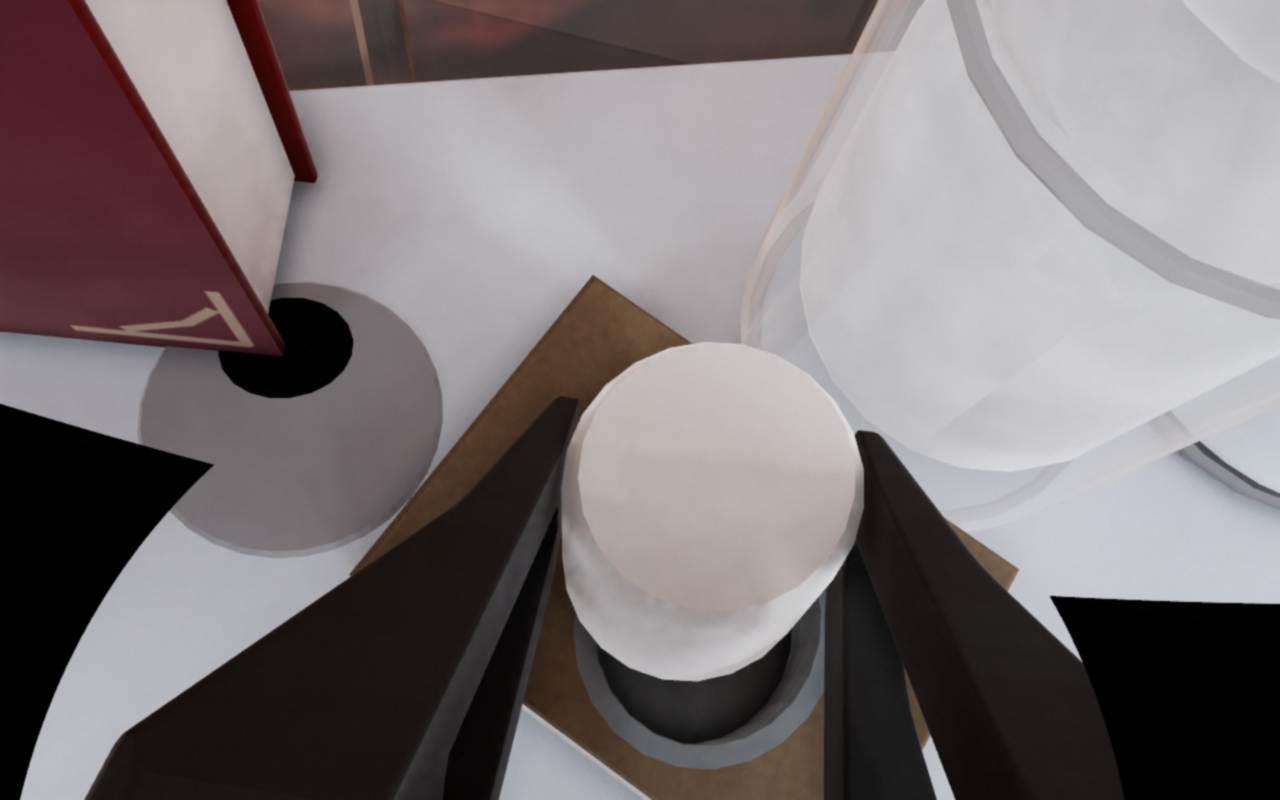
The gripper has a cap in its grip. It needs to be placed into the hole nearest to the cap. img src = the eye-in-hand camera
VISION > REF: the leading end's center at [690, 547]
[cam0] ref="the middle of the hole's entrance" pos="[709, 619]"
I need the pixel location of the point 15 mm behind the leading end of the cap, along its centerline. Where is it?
[702, 512]
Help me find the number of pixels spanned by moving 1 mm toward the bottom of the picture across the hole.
6.4
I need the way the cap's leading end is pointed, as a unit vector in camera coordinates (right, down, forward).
[-0.06, 0.44, 0.90]
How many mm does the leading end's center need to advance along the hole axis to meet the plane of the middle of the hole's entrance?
Can't tell exactly from nearly end-on: roughly 9 to 26 mm. A side view would settle it.
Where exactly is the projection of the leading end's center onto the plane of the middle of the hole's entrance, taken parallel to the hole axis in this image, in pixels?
[668, 569]
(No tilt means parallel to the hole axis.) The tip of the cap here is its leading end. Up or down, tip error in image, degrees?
Down 7°
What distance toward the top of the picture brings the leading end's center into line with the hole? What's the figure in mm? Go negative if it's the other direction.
-7.9
